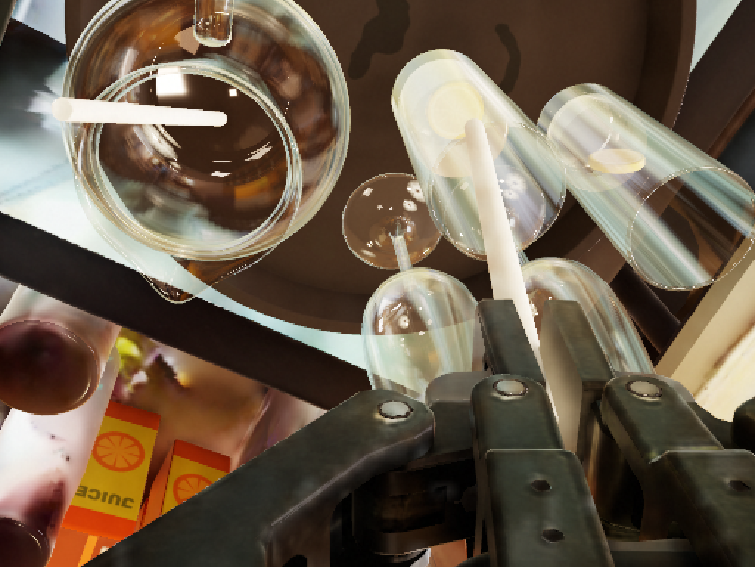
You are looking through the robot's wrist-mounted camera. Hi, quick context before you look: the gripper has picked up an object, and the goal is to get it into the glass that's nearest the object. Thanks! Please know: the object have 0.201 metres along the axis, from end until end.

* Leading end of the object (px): (473, 127)
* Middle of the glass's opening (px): (497, 190)
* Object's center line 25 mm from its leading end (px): (477, 146)
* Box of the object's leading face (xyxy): [463, 118, 483, 137]
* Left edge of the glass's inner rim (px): (431, 193)
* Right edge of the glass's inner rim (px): (561, 188)
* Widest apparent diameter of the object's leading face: 20 px
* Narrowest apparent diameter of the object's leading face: 19 px
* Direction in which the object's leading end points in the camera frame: [0.05, -0.44, 0.90]
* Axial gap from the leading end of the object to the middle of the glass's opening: 2.9 mm
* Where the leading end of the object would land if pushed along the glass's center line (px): (472, 126)
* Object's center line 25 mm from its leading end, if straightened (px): (487, 146)

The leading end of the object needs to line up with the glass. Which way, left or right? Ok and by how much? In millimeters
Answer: Right, 12.1 mm

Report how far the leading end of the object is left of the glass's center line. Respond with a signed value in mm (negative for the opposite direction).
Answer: 12.1

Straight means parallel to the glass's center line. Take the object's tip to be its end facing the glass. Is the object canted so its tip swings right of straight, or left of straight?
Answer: Right

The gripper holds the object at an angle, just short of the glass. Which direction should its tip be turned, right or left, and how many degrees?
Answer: Left, 8 degrees

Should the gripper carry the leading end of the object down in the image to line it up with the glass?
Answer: Yes
